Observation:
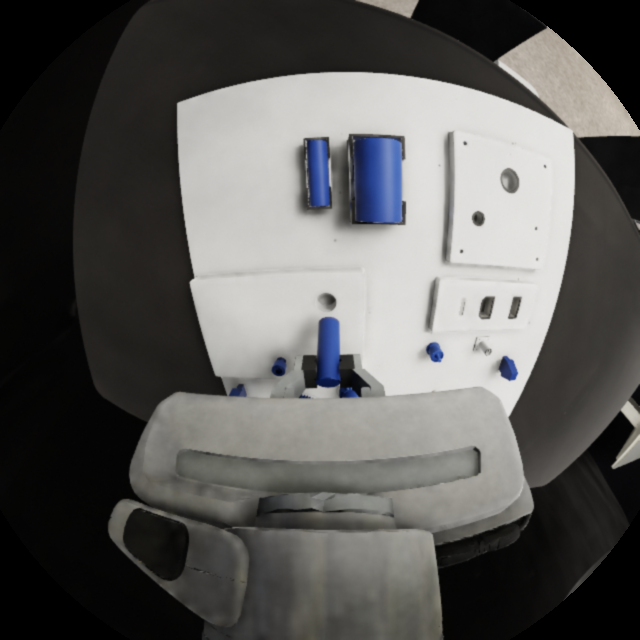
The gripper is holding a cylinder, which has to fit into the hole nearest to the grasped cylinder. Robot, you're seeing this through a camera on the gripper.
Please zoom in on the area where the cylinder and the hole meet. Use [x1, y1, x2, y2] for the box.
[280, 270, 420, 410]
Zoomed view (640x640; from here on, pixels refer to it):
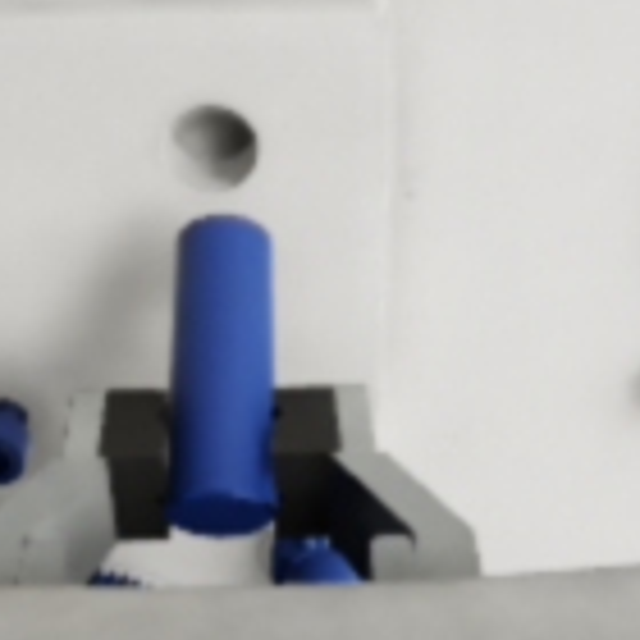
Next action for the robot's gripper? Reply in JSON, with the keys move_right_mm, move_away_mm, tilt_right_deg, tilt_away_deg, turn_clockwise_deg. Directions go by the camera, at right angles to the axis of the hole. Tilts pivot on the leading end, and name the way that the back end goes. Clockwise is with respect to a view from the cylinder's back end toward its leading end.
{"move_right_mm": -3.5, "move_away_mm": -9.2, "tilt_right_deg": -2, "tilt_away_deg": -25, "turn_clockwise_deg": 0}
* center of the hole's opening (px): (210, 150)
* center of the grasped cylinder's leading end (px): (224, 241)
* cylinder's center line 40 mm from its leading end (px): (220, 457)
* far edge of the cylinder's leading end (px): (220, 270)
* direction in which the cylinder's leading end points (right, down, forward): [0.03, -0.79, 0.61]
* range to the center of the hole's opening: 20.7 cm
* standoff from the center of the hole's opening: 16.8 mm
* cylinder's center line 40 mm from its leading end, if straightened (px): (216, 377)
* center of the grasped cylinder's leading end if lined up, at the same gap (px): (206, 190)
